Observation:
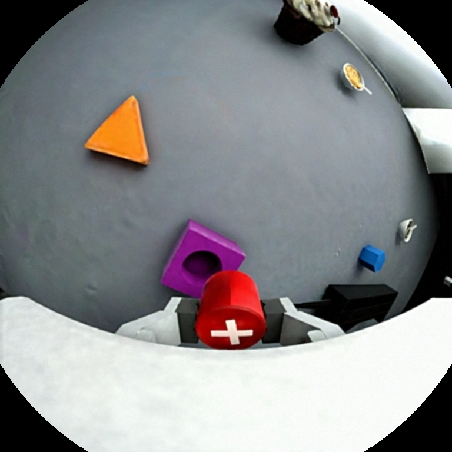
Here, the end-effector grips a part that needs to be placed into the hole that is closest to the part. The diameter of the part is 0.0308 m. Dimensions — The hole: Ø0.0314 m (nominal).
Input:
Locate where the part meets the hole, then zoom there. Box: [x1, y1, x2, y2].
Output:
[160, 220, 320, 380]
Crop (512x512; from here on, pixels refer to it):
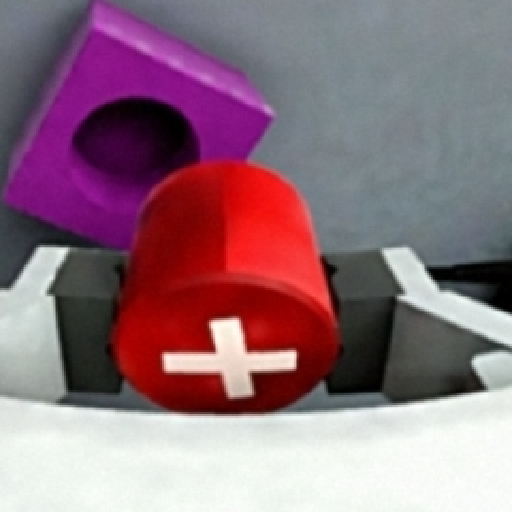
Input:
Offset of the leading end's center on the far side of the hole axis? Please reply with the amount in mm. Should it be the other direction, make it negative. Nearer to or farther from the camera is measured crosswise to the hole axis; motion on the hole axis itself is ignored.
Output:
-2
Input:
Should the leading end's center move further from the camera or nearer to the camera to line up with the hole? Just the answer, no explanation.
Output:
further
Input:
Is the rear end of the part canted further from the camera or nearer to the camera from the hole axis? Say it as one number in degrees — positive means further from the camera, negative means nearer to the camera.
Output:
-3
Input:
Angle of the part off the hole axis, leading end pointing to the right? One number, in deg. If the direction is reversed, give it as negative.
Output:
12
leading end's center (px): (223, 233)
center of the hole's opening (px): (134, 158)
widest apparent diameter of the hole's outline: 132 px
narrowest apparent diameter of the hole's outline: 115 px
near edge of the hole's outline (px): (117, 99)
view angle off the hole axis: 29 degrees
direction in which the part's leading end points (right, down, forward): [0.01, -0.25, 0.97]
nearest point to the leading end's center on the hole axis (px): (154, 259)
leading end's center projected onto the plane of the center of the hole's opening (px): (187, 138)
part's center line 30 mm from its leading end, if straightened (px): (271, 352)
